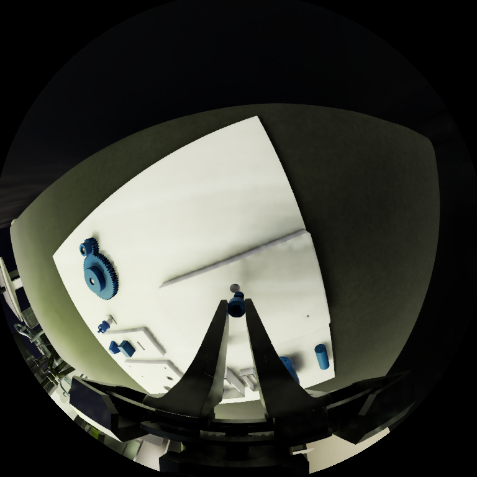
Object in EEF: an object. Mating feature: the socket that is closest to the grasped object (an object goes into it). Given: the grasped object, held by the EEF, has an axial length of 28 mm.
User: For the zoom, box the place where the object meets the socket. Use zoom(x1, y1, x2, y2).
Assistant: zoom(200, 240, 300, 340)
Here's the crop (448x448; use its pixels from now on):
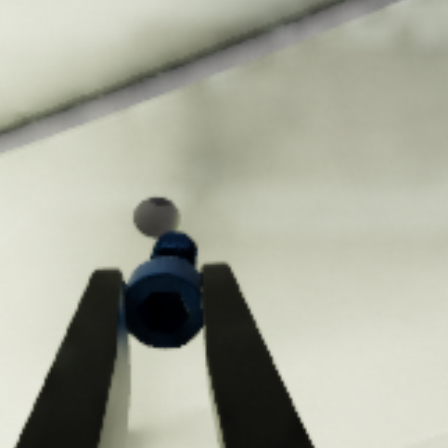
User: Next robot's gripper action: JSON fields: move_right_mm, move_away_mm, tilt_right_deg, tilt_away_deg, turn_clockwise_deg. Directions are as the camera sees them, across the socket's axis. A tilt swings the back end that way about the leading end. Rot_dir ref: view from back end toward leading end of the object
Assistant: {"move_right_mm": -4.1, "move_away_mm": -1.1, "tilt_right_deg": 2, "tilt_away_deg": 12, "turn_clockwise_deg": 0}
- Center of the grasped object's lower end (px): [175, 251]
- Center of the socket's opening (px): [157, 218]
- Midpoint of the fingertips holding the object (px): [155, 278]
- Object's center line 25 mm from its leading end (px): [164, 303]
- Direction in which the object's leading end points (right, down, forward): [0.07, 0.01, 1.00]
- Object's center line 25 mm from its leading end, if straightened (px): [167, 333]
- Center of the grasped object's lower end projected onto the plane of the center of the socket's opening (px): [177, 225]
